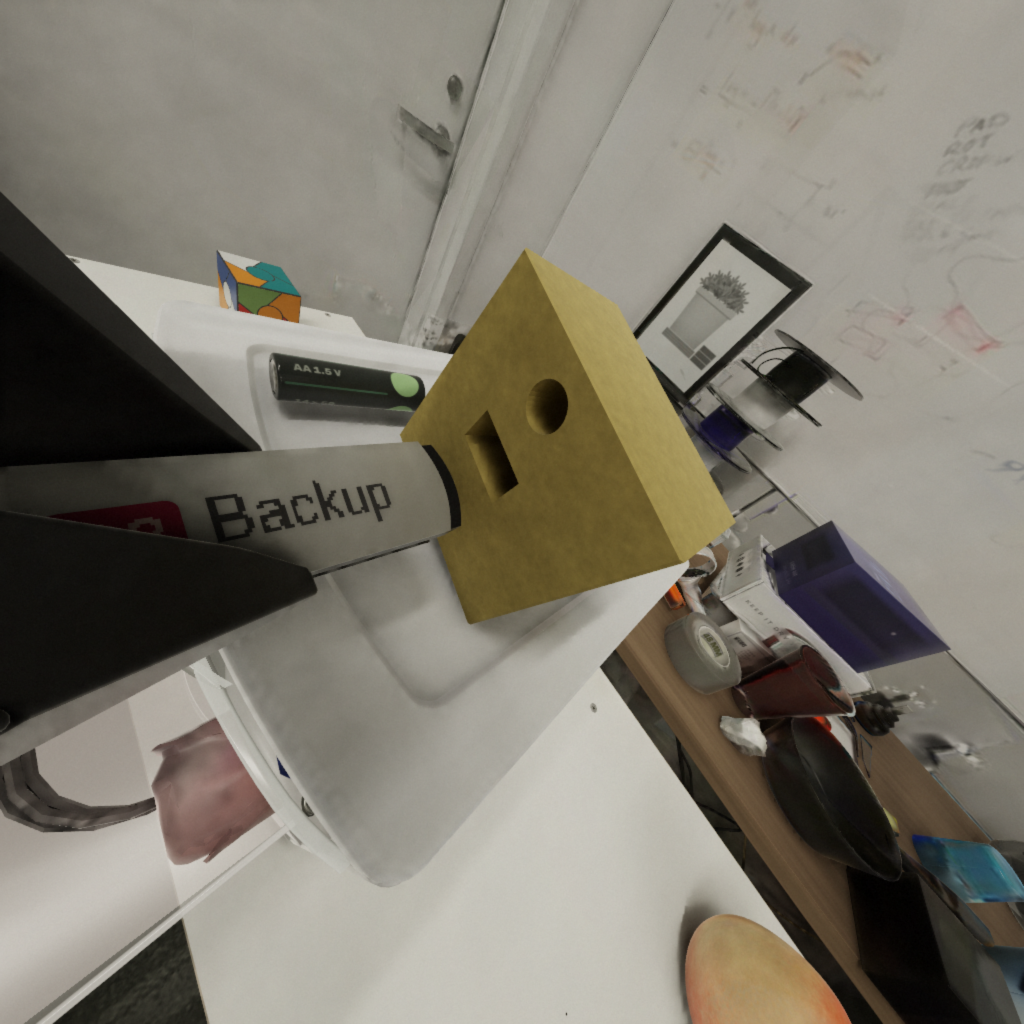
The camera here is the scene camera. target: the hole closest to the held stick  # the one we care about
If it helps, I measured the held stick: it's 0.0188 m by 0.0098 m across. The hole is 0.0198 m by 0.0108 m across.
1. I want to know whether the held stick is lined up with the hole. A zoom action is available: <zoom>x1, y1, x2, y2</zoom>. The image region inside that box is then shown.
<zoom>70, 150, 620, 700</zoom>
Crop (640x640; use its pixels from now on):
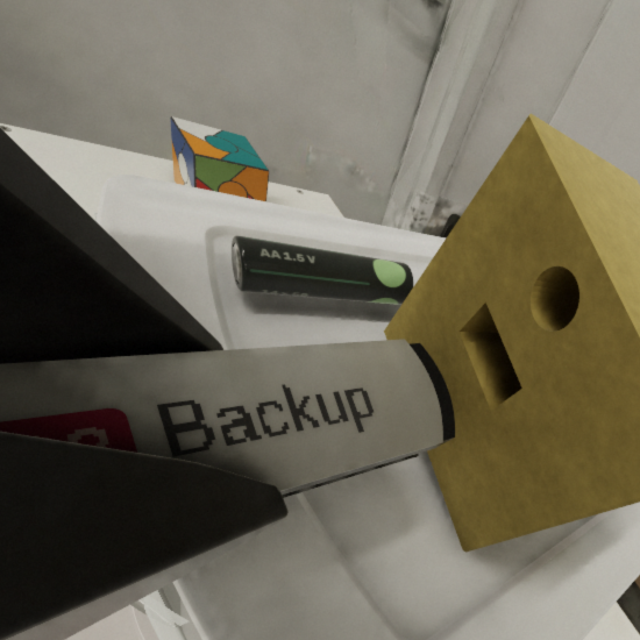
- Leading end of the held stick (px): (437, 395)
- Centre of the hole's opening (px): (488, 357)
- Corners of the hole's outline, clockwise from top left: (485, 302), (522, 388), (490, 411), (458, 331)
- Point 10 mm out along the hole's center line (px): (449, 359)
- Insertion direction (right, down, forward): [0.70, -0.15, 0.70]
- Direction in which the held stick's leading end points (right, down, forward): [0.69, -0.21, 0.69]
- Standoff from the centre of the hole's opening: 13.7 mm
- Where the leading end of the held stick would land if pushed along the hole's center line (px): (491, 389)

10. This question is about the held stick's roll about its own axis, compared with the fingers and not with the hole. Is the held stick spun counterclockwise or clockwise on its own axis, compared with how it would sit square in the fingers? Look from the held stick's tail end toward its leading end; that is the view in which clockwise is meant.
Clockwise

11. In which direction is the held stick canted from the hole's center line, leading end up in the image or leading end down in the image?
Up

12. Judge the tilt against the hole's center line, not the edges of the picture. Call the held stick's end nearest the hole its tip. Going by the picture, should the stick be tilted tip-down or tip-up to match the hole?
tip-down

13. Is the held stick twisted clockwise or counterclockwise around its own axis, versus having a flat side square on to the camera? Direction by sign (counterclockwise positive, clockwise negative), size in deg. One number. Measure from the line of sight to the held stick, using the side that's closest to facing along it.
15

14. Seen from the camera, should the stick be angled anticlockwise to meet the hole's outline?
Yes

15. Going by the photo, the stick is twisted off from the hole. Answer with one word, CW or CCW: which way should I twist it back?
CCW
